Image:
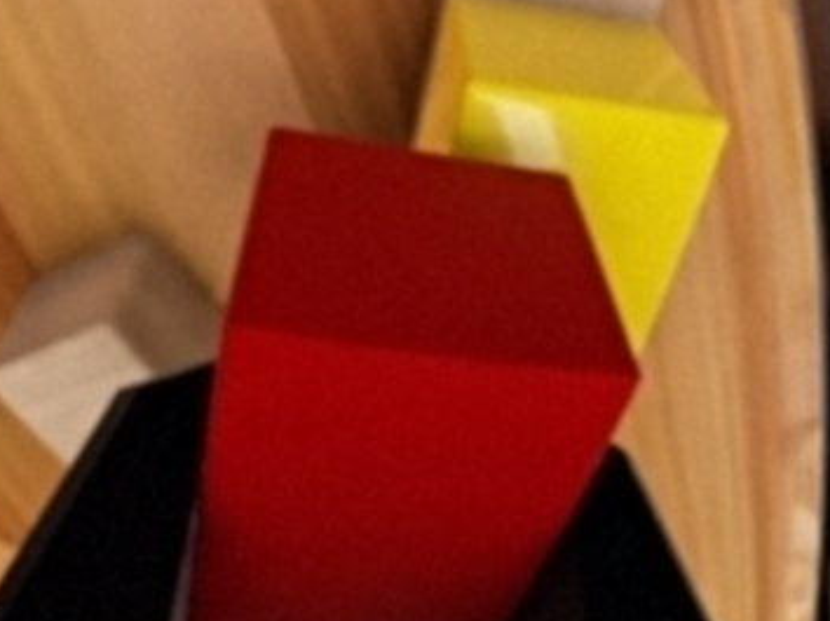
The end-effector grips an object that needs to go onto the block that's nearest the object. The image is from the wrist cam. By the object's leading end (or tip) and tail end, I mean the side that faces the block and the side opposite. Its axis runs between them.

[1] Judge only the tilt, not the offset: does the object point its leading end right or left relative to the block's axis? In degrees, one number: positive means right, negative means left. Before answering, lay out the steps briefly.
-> Leading end at (364, 380)
20 mm back along its center line: (361, 522)
If it were straight, that would be at (356, 521)
The difference has a component of 4.2 px right
At about 10.62 px/mm, that's 4.2 / 10.62 = 0.4 mm
Its tail end leans asin(0.4 / 20) = 1° that way, so its leading end points left
So: -1

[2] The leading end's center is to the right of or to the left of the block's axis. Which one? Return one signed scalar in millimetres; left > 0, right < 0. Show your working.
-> Leading end at (364, 380), block at (531, 334)
Gap along the axis ≈ 7.9 mm
Pushed straight on, it lands at (366, 335)
Its miss has a component of 165.4 px left
Scale that way ≈ 8.47 px/mm
Offset = 165.4 / 8.47 = 19.5 mm
So: 19.5

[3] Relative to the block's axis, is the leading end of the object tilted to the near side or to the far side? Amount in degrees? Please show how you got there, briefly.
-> Leading end at (364, 380)
20 mm back along its center line: (361, 522)
If it were straight, that would be at (356, 521)
The difference has a component of 1.2 px to the far side
At about 6.27 px/mm, that's 1.2 / 6.27 = 0.2 mm
Its tail end leans asin(0.2 / 20) = 1° that way, so its leading end points to the near side
So: Near side, 1°

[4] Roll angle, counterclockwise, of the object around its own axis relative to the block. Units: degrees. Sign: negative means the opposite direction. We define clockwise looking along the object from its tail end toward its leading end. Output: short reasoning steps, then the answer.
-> Across its leading end, its midline runs from (231, 359) to (492, 396)
Matched to the block, that would run from (231, 361) to (493, 394)
So it's rolled about 1° clockwise
So: -1

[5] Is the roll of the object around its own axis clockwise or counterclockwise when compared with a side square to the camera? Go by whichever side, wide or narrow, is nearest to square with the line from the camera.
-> Clockwise
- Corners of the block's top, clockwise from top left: (464, 79), (736, 122), (572, 503), (362, 484)
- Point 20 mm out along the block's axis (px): (554, 458)
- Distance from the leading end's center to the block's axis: 19.6 mm
